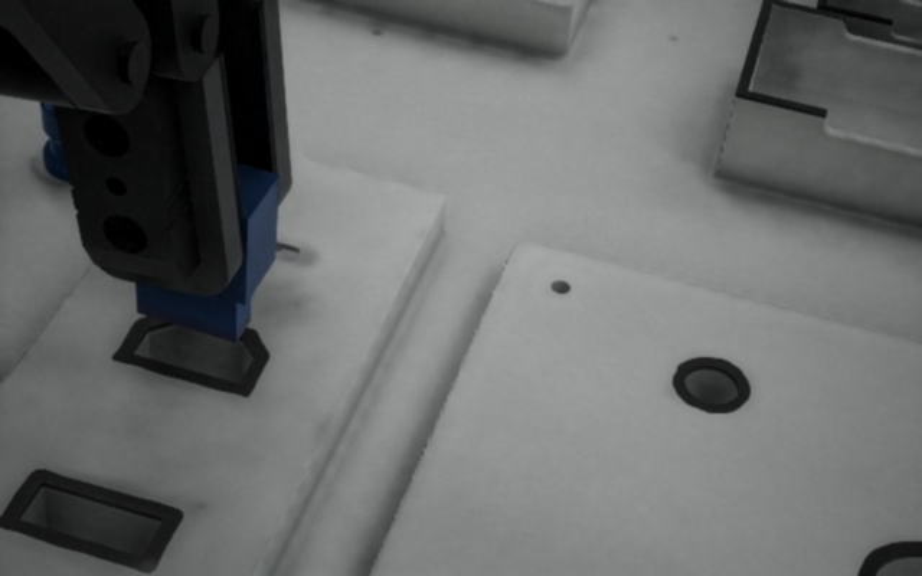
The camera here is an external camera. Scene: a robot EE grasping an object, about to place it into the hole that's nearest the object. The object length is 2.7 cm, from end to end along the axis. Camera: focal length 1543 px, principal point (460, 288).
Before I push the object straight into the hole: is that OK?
Yes. It's lined up and straight, so slide it straight in.
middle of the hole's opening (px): (199, 348)
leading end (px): (196, 312)
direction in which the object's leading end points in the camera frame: [-0.11, 0.75, 0.66]
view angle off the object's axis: 47 deg
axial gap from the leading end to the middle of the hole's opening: 0.8 cm
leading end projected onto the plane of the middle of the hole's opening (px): (198, 349)
